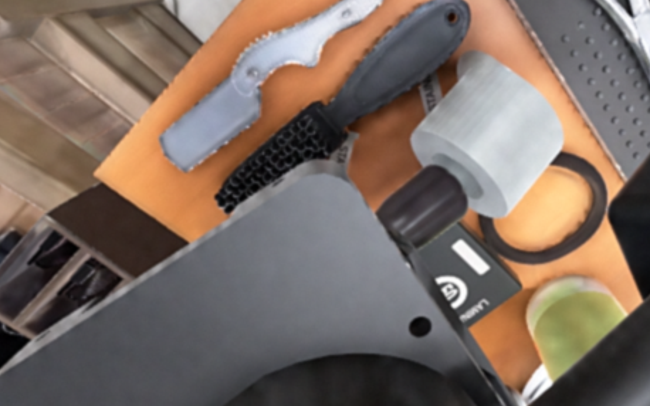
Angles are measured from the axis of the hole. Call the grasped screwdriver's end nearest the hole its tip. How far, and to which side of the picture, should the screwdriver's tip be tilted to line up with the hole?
11° to the left
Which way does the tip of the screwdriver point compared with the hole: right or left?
Right
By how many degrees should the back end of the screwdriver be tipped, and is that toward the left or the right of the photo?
11°, toward the right.
